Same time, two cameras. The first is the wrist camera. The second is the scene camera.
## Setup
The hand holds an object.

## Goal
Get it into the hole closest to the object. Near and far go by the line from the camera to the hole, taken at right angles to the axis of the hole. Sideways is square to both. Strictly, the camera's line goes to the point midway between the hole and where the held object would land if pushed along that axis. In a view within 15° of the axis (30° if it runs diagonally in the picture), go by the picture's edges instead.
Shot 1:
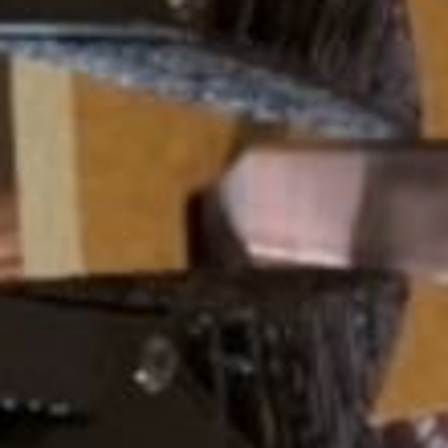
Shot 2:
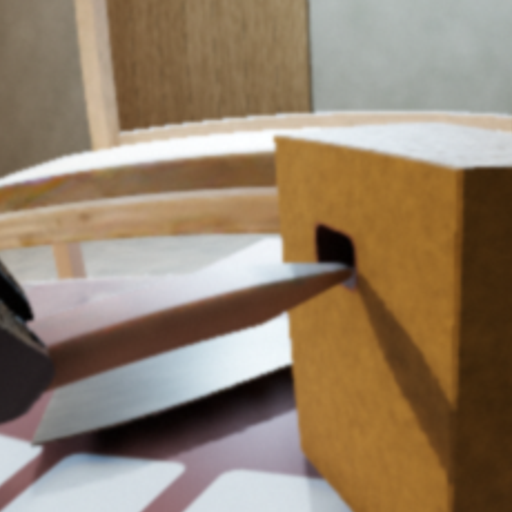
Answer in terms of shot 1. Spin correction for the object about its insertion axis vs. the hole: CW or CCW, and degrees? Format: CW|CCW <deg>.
CCW 5
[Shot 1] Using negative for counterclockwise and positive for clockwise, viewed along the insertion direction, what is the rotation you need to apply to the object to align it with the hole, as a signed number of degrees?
-5°
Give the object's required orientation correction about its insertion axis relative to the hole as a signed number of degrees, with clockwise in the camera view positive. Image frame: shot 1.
-5°
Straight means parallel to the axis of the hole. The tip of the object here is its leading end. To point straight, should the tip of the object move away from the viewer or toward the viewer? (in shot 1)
toward
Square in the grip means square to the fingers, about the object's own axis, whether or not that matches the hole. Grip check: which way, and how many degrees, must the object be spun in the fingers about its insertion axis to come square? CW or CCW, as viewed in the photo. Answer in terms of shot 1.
CW 4°
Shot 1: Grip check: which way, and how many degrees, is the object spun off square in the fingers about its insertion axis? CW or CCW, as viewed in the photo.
CCW 4°
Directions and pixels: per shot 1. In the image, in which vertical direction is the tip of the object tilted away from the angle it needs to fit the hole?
Down
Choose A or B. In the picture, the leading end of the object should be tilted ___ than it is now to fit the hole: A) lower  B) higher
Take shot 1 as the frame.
B
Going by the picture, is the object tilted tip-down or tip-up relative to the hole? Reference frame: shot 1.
tip-down
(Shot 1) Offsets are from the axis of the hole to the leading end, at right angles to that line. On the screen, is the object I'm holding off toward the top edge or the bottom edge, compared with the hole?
top
